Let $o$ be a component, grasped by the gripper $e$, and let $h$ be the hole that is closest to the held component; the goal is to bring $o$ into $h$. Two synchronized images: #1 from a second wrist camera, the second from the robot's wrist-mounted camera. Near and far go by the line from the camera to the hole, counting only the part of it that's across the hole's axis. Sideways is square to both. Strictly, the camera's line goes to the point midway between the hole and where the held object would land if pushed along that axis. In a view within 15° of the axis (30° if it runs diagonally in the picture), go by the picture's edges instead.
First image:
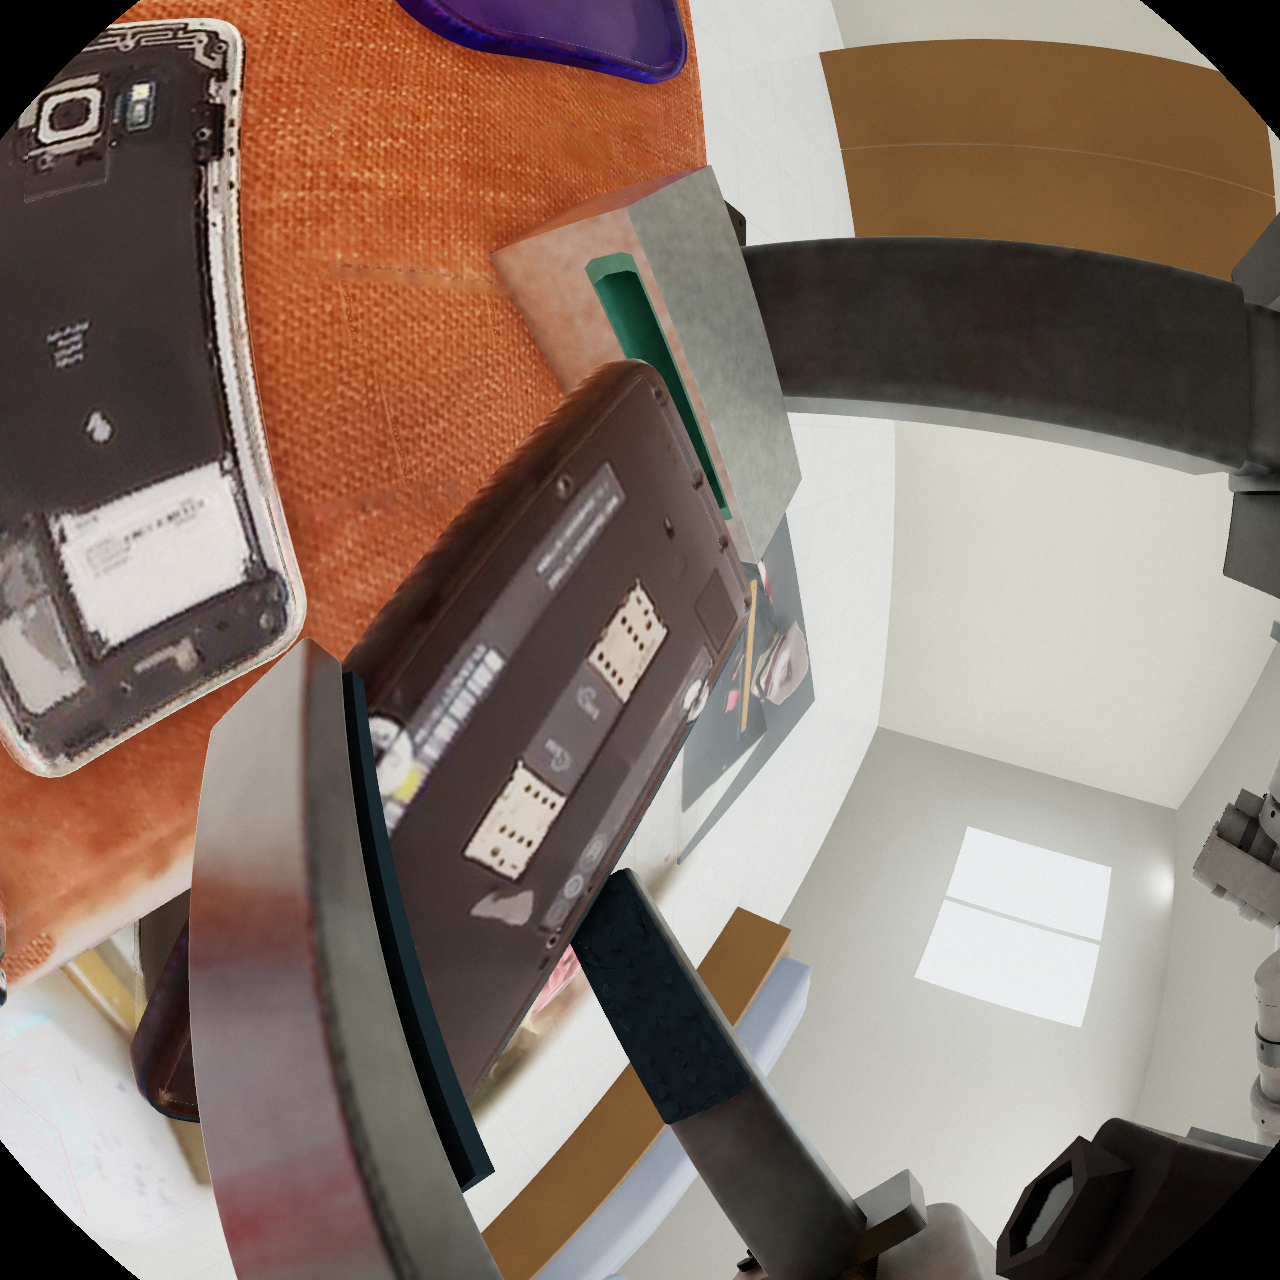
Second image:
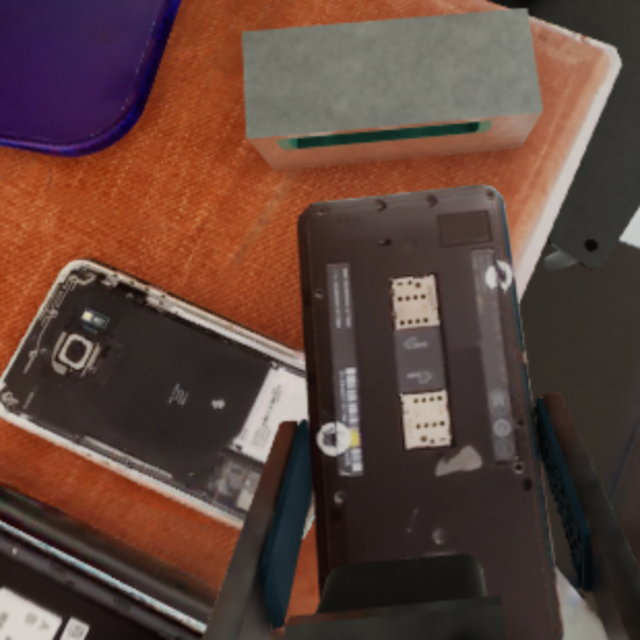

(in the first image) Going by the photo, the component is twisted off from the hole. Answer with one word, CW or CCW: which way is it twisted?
CCW

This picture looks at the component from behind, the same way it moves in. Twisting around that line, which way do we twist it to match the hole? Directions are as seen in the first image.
Clockwise.

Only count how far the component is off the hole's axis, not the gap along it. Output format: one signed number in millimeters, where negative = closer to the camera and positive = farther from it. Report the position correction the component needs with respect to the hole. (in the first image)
15.0

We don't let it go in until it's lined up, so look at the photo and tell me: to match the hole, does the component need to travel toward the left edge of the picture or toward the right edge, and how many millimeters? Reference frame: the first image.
Toward the left edge, 18.5 mm

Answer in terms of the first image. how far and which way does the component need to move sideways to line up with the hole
18.5 mm left
